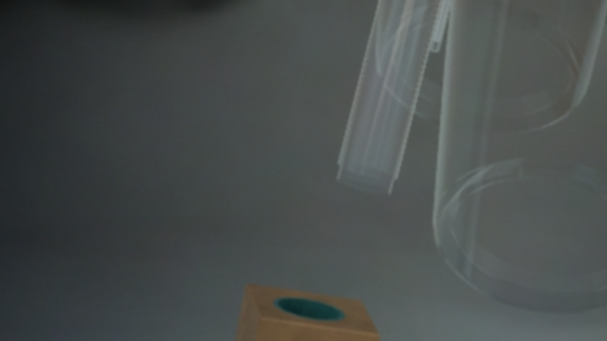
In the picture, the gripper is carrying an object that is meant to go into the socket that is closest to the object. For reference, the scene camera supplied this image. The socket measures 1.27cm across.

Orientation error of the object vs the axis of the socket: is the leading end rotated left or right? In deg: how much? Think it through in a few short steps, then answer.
Leading end at (363, 186)
30 mm back along its center line: (401, 36)
If it were straight, that would be at (394, 36)
The difference has a component of 7.2 px right
At about 5.23 px/mm, that's 7.2 / 5.23 = 1.4 mm
Its rear end leans asin(1.4 / 30) = 3° that way, so its leading end points left
So: Left, 3°
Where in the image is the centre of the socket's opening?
(309, 309)
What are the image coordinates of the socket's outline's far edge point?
(311, 300)
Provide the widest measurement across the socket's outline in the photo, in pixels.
65 px
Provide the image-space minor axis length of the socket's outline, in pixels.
17 px
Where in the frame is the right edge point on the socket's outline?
(341, 315)
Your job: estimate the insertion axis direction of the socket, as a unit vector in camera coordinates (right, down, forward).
[-0.20, 0.96, 0.18]
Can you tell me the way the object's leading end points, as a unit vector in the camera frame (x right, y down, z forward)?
[-0.24, 0.96, 0.12]
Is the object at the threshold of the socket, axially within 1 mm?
No
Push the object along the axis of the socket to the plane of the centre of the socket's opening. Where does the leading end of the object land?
(336, 317)
